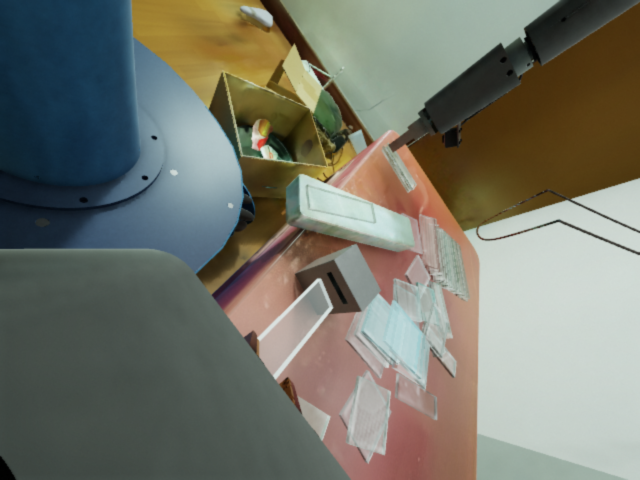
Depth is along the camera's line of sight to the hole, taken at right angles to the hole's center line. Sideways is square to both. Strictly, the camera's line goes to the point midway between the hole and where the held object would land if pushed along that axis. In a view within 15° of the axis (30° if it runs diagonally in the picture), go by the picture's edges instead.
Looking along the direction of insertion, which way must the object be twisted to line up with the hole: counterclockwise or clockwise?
counterclockwise
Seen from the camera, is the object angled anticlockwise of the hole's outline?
No
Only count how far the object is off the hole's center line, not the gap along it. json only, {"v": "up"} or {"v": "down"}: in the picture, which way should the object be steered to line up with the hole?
{"v": "down"}
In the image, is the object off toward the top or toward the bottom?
Top
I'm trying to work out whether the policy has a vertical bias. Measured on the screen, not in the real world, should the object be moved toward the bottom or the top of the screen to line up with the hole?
Bottom
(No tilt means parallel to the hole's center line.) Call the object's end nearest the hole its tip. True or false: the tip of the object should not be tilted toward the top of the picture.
True
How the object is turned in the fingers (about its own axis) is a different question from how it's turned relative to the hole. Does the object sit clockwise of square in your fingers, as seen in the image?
Yes
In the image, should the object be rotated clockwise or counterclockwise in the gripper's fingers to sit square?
counterclockwise
